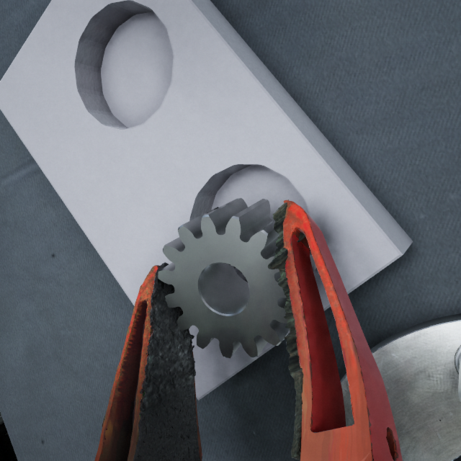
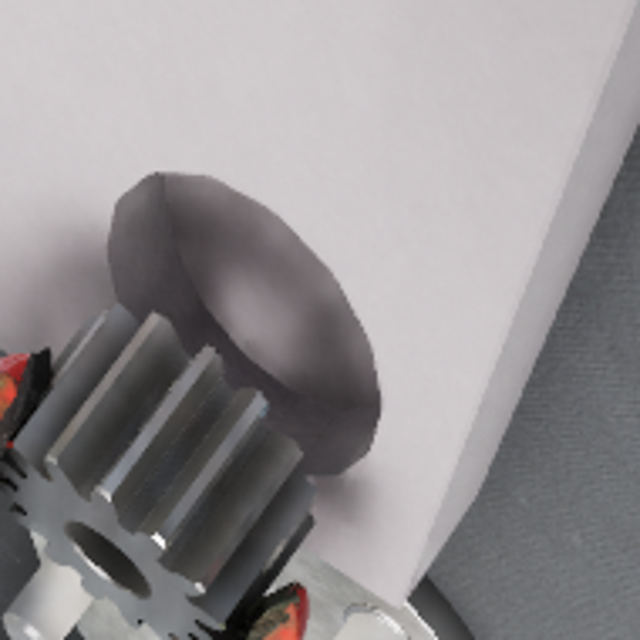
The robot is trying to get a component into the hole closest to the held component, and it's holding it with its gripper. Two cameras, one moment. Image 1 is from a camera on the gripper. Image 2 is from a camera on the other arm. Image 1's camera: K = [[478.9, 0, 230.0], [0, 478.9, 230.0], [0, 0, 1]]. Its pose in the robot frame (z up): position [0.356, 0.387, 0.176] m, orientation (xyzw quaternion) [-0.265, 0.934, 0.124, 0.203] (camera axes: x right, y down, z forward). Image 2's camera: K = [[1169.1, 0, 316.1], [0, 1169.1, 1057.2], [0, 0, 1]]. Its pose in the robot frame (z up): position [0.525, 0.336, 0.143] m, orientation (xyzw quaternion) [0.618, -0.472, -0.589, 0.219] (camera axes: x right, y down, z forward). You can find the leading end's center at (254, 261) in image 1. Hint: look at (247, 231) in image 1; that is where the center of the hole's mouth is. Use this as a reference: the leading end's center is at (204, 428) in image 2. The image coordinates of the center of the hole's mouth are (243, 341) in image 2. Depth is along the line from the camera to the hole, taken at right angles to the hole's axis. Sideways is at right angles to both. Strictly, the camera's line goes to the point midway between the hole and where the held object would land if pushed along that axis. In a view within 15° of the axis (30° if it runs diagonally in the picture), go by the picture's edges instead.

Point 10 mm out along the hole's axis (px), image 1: (234, 235)
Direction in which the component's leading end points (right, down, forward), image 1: [0.38, -0.25, 0.89]
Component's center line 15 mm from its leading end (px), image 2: (146, 507)
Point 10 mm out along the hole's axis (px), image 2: (205, 390)
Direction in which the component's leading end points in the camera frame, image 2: [0.56, -0.82, 0.08]
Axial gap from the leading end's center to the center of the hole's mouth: 0.82 cm
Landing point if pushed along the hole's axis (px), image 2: (233, 390)
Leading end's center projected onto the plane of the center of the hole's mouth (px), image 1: (264, 257)

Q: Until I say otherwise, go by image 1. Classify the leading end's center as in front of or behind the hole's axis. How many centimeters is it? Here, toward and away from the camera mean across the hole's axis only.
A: In front, 0.25 cm

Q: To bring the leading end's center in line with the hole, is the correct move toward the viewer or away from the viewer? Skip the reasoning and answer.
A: Away

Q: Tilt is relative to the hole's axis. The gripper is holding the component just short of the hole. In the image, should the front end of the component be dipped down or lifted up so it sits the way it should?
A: down
